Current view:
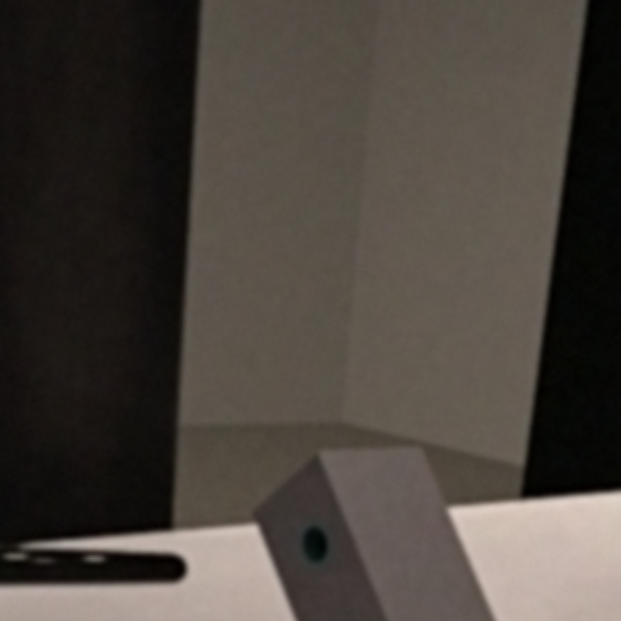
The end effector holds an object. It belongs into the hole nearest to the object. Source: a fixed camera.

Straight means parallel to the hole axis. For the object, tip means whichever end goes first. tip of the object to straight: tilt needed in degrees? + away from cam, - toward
-2°

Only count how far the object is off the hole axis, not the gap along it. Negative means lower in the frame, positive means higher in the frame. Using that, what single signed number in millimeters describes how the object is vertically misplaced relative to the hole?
-1.8 mm

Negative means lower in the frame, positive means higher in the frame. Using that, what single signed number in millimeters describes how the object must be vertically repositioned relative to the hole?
+1.8 mm

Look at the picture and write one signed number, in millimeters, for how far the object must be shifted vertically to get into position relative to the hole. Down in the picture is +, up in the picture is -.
-1.8 mm

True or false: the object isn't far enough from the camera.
False

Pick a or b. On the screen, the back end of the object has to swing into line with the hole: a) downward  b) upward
a

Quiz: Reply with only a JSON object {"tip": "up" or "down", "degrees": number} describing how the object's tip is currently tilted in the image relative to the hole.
{"tip": "down", "degrees": 6}
